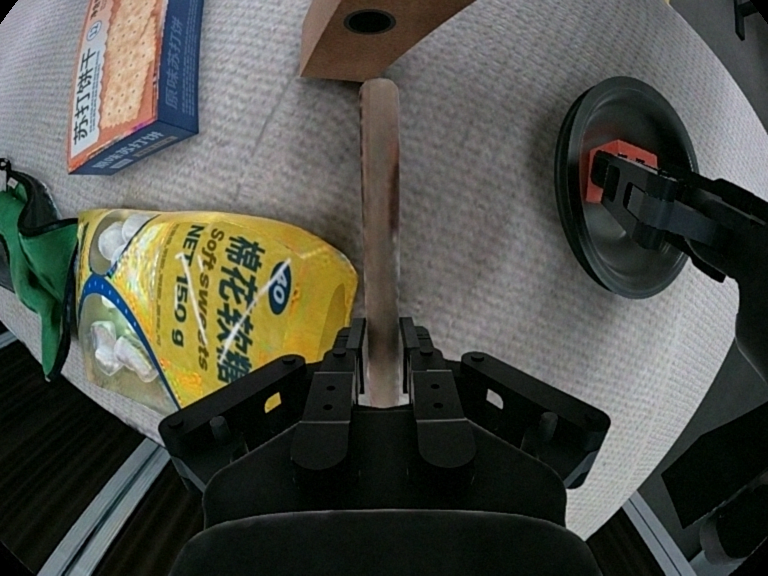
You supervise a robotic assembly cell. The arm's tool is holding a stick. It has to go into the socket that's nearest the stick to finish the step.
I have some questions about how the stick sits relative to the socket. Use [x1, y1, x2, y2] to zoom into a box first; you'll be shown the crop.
[220, 0, 530, 310]
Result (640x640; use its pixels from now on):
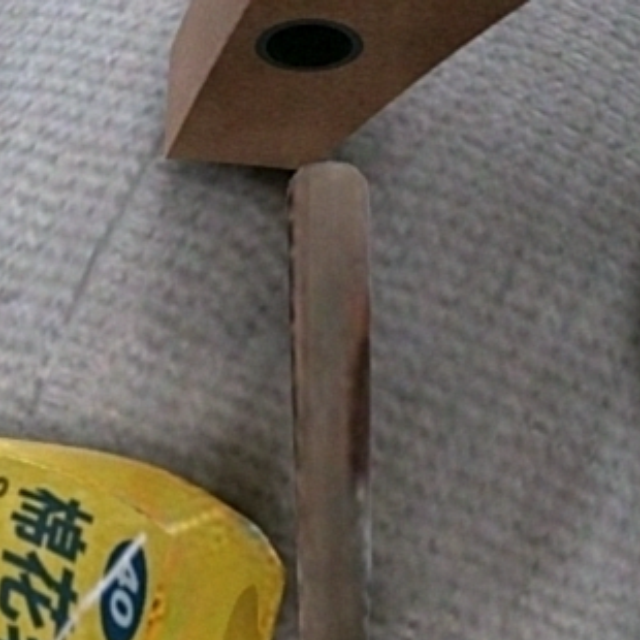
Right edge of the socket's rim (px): [352, 46]
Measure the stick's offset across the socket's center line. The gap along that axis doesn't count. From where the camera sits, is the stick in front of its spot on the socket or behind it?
behind
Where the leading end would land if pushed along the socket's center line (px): [326, 65]
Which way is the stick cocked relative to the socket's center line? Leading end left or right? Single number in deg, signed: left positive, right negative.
0
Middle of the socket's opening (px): [309, 46]
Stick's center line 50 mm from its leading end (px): [331, 403]
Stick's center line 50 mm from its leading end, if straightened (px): [330, 403]
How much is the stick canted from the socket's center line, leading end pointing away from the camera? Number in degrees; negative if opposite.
-7
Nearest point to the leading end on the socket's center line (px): [309, 154]
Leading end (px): [327, 169]
